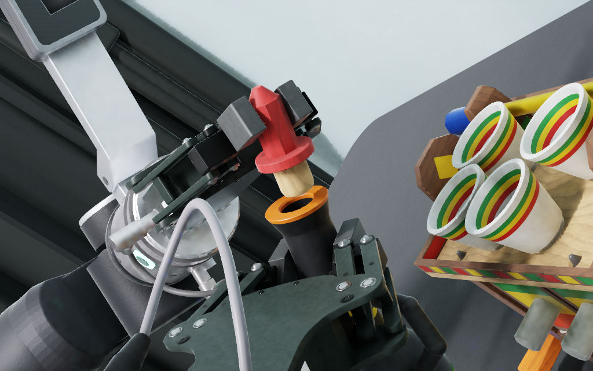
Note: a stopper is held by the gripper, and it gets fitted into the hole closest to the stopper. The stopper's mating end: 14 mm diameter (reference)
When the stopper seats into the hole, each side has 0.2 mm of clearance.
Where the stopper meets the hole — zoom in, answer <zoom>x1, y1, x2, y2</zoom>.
<zoom>220, 70, 400, 250</zoom>
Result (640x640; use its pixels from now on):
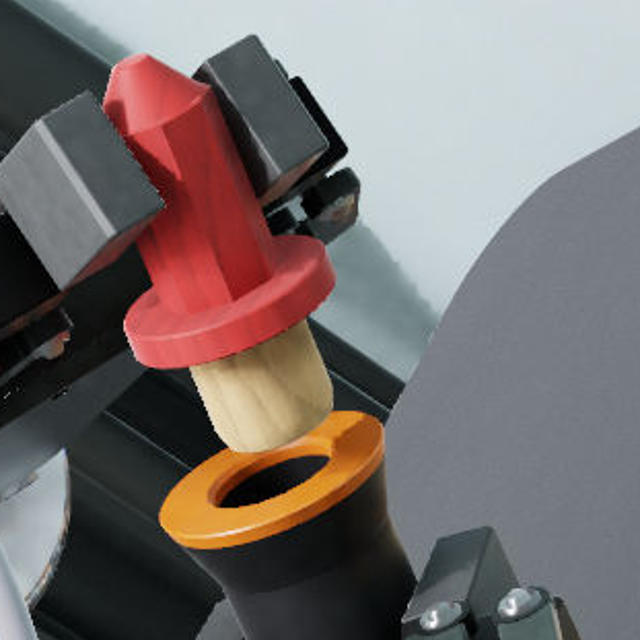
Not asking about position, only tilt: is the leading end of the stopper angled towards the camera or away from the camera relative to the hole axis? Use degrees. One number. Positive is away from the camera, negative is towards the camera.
+1
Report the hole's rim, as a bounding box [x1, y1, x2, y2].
[211, 439, 329, 505]
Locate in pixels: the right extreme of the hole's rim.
(330, 445)
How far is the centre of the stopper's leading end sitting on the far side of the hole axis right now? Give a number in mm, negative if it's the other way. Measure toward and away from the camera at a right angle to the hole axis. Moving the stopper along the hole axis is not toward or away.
-7.0
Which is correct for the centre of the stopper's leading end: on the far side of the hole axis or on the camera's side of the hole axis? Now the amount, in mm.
Camera's side, 7.0 mm
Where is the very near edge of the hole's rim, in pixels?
(279, 493)
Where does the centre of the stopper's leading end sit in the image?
(281, 426)
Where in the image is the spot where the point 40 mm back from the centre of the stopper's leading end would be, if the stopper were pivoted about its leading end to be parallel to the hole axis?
(142, 107)
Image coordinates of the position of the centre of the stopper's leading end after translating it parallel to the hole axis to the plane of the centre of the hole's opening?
(305, 480)
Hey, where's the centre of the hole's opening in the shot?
(270, 472)
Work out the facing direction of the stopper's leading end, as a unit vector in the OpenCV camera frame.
[0.36, 0.87, 0.35]
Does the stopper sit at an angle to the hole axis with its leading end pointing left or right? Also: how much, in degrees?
Left, 1 deg
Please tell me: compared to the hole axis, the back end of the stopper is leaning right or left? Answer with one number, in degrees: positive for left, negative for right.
-1
